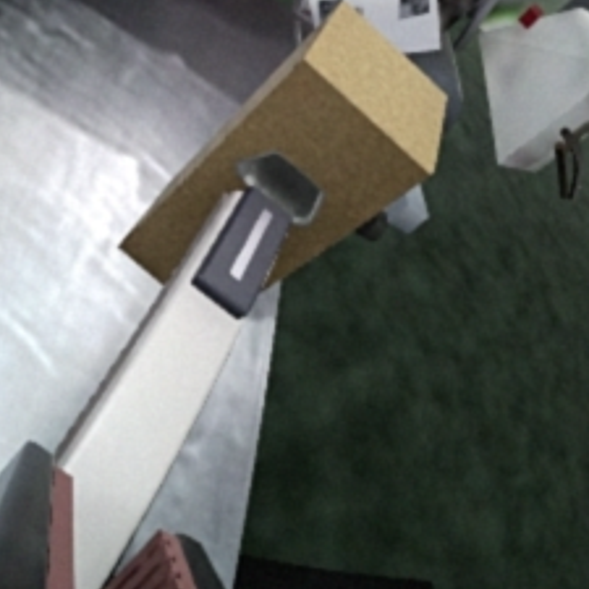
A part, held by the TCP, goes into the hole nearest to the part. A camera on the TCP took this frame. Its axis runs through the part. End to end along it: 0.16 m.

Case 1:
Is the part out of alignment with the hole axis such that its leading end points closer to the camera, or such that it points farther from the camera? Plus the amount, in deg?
1° closer

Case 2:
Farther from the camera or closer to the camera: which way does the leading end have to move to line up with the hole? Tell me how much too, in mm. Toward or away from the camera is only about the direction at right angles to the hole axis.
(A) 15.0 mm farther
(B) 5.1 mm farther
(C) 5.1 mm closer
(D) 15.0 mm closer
C

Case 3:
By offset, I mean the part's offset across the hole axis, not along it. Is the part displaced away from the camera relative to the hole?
Yes

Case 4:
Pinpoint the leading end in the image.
(261, 209)

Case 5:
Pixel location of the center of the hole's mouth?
(282, 186)

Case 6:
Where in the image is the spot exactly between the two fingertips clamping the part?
(75, 556)

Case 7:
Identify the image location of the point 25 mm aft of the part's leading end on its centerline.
(215, 292)

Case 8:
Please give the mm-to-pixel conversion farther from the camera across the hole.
3.5

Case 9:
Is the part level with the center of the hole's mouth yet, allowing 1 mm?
No

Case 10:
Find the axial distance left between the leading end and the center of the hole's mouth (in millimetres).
4.0

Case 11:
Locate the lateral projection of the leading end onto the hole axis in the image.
(276, 197)

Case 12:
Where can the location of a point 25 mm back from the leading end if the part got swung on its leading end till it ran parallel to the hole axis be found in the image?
(214, 290)
